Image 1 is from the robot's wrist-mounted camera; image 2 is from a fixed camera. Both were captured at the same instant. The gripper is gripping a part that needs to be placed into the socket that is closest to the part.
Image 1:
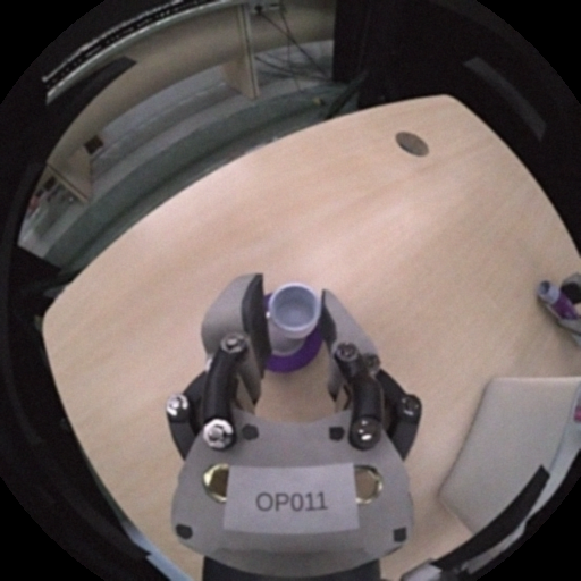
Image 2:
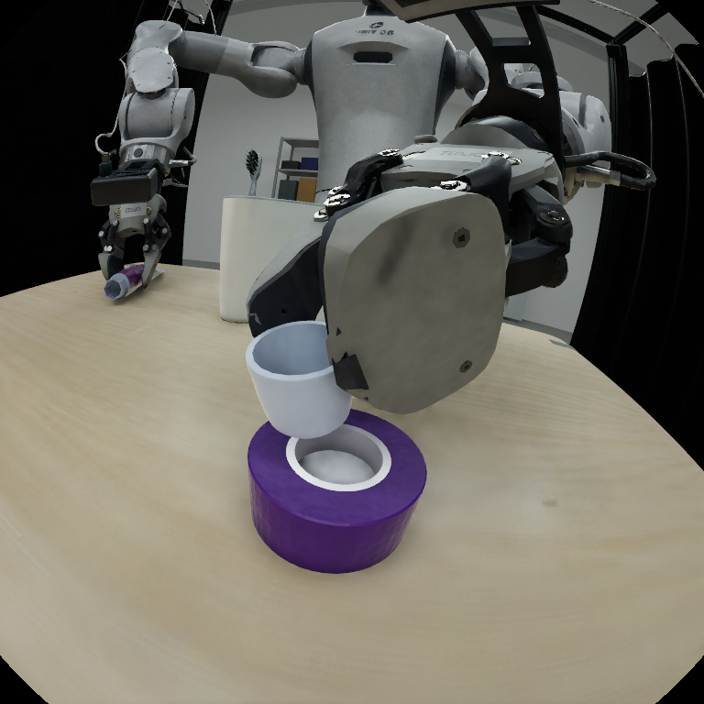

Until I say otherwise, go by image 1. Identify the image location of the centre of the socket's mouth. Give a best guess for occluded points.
[282, 331]

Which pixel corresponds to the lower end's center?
[295, 320]

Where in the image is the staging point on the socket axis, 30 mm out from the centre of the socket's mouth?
[279, 328]

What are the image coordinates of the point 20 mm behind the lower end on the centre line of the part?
[294, 307]

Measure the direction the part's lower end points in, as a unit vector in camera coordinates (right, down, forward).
[0.03, 0.47, 0.88]

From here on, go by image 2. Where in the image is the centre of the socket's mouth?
[339, 453]

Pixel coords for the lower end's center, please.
[309, 410]

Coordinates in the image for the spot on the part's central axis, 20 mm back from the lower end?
[301, 354]

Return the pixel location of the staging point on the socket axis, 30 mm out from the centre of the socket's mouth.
[353, 369]

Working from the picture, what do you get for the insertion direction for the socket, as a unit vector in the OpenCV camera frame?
[-0.15, 0.92, 0.37]

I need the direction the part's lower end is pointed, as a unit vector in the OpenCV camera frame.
[0.02, 0.84, 0.54]

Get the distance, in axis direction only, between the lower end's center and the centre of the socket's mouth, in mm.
14 mm

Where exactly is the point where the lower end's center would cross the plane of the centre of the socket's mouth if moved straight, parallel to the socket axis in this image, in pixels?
[305, 445]

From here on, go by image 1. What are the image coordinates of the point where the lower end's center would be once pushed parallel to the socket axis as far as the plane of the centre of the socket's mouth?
[295, 322]

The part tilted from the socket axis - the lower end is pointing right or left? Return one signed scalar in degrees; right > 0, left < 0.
0.5

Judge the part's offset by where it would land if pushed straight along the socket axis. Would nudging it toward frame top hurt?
Yes

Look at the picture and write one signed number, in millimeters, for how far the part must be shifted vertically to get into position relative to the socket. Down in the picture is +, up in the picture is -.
+6 mm

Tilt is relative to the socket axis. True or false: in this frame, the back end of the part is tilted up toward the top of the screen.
True

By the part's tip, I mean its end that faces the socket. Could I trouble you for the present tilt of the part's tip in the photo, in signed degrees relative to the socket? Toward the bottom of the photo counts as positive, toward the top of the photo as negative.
+14.7°

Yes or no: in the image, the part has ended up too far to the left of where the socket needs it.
No

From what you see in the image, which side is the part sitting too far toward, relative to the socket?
The right
